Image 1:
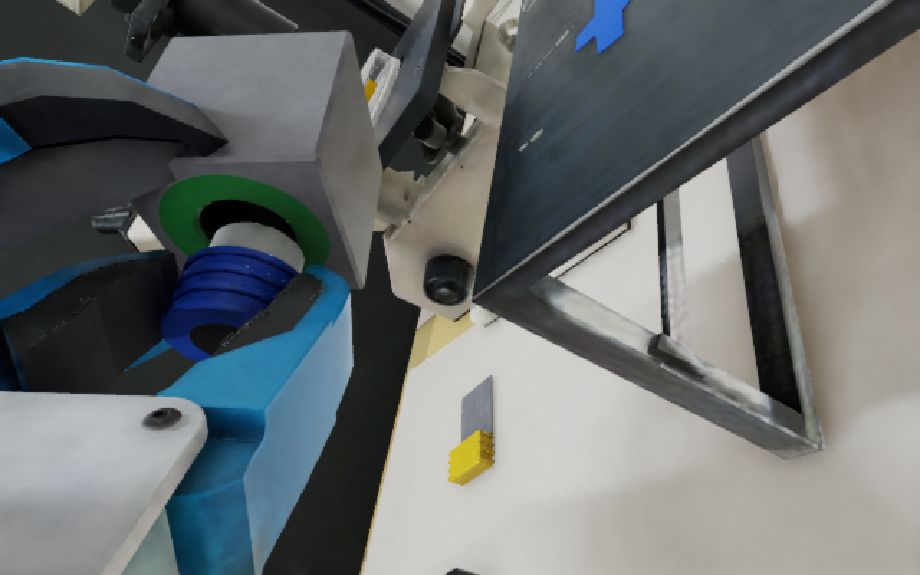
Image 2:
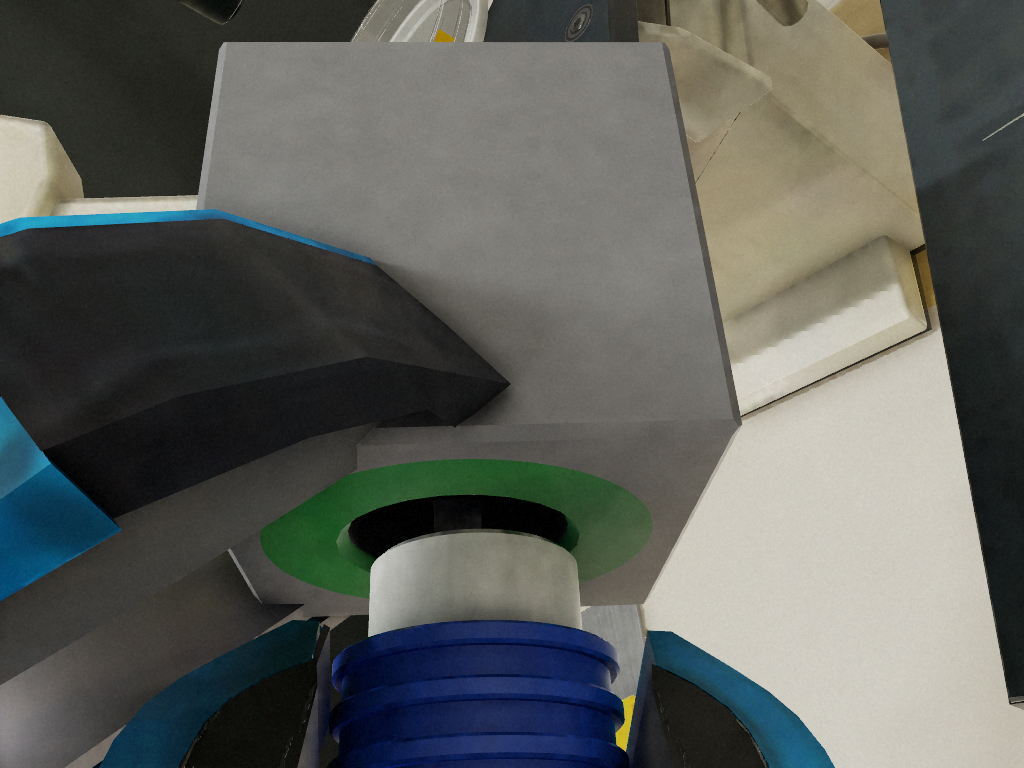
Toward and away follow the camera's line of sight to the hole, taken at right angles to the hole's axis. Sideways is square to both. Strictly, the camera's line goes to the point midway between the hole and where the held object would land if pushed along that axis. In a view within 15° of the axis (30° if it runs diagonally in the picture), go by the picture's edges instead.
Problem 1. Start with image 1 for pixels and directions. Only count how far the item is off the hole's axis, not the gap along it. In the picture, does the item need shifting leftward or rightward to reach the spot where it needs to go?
It needs shifting leftward.

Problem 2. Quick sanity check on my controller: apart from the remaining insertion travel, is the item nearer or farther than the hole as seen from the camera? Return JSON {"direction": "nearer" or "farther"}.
{"direction": "farther"}

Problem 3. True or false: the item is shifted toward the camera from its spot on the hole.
False

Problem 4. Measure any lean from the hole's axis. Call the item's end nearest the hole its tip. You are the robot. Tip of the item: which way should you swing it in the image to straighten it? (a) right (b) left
b

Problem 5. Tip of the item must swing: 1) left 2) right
1
